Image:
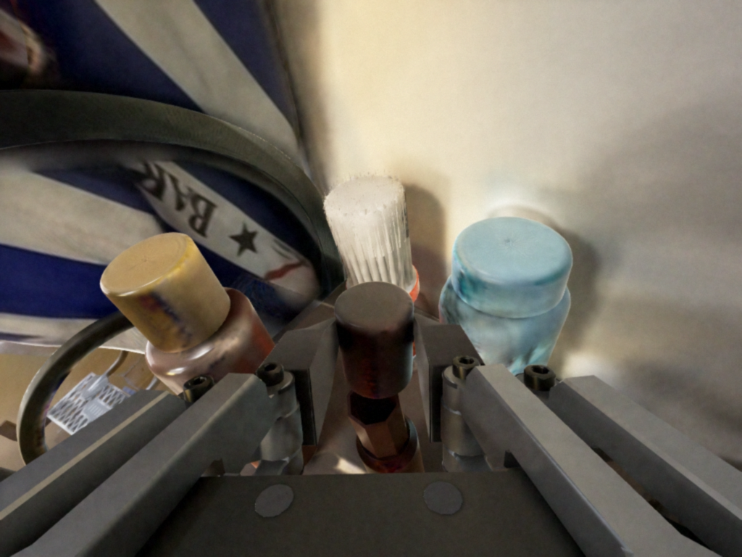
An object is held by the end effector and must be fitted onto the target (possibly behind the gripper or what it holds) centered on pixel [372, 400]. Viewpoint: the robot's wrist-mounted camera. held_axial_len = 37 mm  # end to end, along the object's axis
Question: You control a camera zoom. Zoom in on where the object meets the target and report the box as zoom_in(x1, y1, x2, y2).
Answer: zoom_in(280, 270, 470, 460)
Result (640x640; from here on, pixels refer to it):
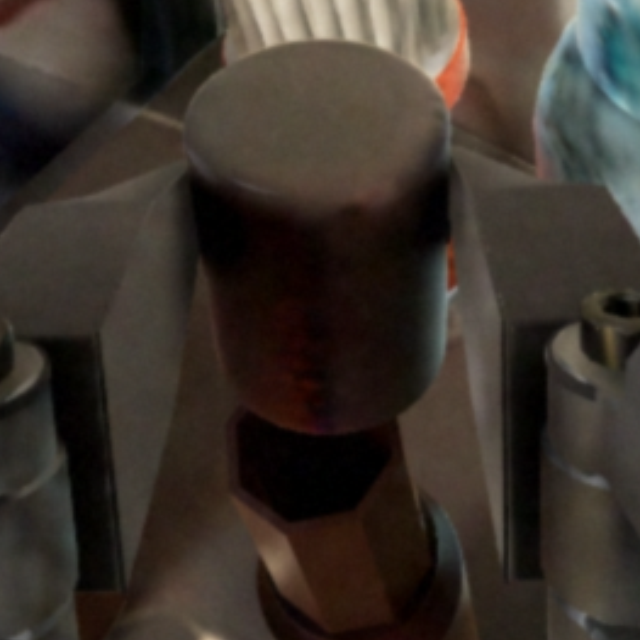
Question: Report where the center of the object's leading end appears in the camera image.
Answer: (330, 337)
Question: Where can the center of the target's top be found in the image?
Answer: (312, 440)
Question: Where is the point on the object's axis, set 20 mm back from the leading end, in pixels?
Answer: (320, 222)
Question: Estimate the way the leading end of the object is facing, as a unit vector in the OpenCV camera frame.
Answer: [0.07, 0.82, 0.56]
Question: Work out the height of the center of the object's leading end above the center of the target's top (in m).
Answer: 0.0100 m
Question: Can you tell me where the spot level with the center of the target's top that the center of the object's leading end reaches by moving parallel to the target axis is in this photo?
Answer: (342, 377)
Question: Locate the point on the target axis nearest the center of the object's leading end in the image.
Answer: (298, 401)
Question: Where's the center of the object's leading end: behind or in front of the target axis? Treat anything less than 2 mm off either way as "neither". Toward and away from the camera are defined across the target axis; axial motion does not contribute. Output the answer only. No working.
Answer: Behind
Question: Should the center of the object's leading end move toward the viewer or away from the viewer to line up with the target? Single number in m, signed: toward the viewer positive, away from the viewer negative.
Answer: 0.0069
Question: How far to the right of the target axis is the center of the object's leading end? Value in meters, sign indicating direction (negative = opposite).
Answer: 0.0063
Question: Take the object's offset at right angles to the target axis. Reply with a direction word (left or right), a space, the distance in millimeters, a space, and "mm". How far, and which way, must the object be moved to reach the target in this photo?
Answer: left 6.3 mm
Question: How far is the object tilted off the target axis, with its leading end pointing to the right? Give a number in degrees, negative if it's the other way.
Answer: -8
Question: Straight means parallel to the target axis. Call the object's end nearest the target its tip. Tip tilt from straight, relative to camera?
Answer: 7° toward the camera.
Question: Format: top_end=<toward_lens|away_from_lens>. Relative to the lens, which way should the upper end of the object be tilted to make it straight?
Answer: top_end=toward_lens
